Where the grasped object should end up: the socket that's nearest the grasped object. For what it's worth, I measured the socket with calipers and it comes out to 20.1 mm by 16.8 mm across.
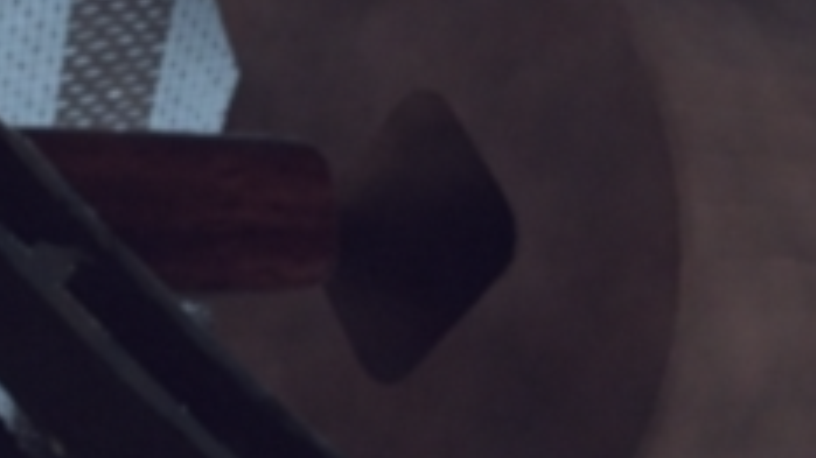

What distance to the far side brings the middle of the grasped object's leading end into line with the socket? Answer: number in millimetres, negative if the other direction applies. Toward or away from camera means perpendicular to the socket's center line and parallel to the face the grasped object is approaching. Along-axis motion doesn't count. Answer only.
-3.2

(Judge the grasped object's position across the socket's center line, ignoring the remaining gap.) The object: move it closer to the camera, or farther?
Closer

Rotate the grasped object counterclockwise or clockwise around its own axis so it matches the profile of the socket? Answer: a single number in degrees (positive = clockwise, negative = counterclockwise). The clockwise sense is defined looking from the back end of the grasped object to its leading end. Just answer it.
-32

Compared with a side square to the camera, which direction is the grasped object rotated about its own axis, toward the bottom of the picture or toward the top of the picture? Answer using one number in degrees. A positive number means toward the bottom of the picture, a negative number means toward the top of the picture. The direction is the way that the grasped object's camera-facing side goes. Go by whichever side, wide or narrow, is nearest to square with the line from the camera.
-7

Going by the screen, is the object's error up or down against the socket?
The error is up on the screen.

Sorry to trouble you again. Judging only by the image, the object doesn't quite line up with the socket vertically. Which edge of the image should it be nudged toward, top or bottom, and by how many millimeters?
Bottom, 0.8 mm

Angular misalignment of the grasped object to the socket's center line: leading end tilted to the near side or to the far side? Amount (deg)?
0°

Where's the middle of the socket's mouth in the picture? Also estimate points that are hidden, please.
(403, 236)

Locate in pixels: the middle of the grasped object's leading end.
(283, 221)

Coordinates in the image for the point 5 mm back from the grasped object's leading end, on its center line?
(231, 220)

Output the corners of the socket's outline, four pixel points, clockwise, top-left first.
(427, 67), (533, 241), (380, 405), (294, 232)

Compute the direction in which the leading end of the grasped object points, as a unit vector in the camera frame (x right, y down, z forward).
[0.81, 0.10, 0.58]

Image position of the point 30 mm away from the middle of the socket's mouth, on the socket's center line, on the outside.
(70, 224)

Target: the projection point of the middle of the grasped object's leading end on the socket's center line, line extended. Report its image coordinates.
(311, 233)

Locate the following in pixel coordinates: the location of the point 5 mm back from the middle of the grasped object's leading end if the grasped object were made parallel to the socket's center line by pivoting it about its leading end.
(230, 219)
